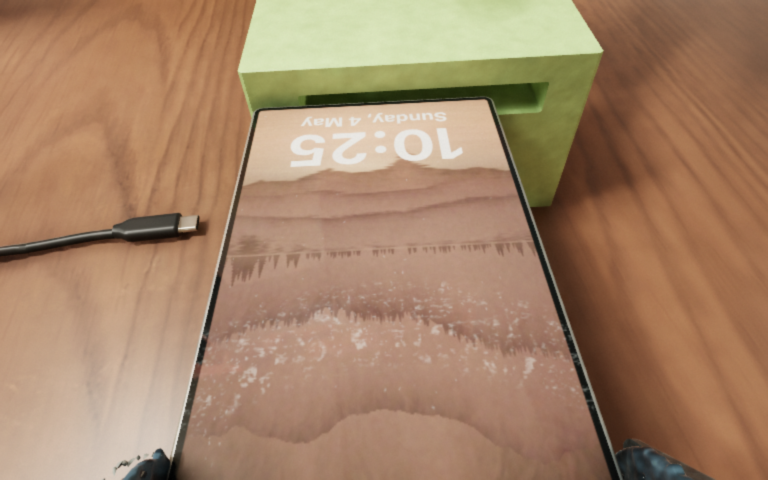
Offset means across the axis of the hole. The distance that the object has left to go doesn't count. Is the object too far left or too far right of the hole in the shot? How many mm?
Left, 16 mm
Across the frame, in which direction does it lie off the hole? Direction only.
left
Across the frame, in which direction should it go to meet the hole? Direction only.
right
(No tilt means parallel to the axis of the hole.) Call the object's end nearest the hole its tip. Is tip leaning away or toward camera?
away
